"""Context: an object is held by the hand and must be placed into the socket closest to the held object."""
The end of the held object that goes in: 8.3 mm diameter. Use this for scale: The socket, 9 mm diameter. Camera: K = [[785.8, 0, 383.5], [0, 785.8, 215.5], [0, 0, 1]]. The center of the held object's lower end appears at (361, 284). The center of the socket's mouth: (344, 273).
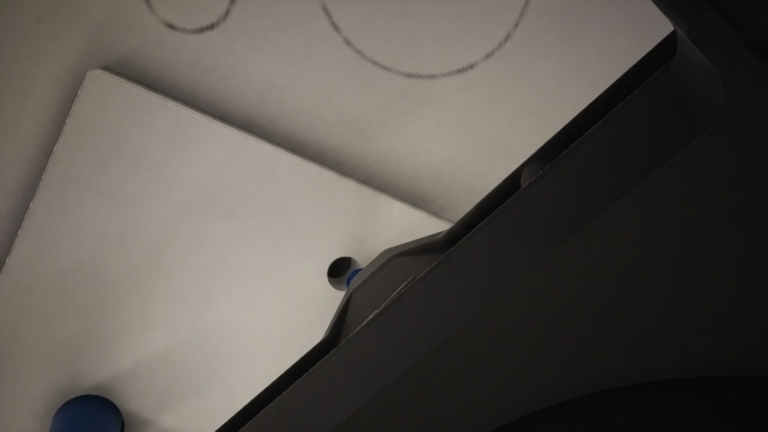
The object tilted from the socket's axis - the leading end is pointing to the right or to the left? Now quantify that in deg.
5 deg left
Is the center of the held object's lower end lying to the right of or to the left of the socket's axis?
Right
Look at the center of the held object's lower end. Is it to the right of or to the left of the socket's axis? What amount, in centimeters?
0.32 cm right
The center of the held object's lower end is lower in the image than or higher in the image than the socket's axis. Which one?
Lower
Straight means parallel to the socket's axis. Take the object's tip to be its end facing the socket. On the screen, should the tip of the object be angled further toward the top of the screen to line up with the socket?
Yes
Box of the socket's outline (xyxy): [327, 256, 361, 290]
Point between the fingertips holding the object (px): (395, 282)
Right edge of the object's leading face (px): (376, 283)
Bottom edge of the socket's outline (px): (345, 291)
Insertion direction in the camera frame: [-0.24, -0.16, 0.96]
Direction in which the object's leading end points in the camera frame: [-0.31, -0.01, 0.95]
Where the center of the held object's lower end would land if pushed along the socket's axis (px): (357, 279)
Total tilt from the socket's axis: 10 deg
